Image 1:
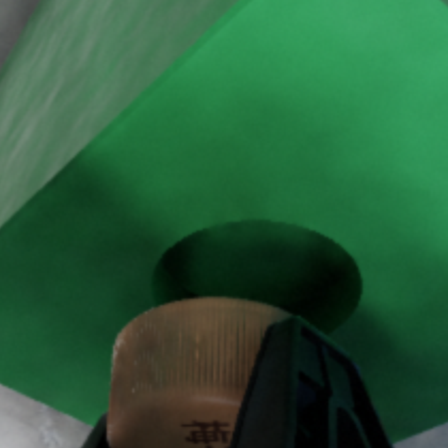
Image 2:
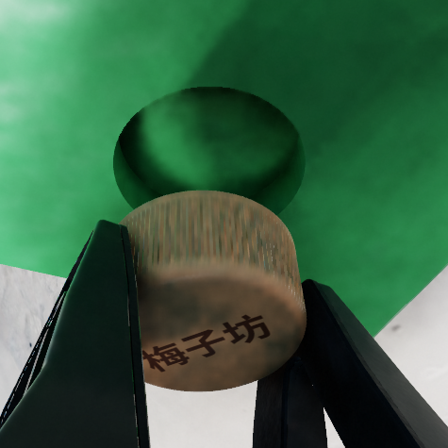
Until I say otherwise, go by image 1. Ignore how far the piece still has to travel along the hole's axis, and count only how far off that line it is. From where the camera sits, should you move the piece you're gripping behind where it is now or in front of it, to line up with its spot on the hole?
Behind
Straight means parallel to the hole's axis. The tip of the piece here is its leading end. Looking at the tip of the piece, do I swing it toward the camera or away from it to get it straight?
Away
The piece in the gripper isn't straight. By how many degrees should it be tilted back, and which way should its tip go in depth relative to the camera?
2°, tip away from the camera
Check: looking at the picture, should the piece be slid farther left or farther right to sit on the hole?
Farther right
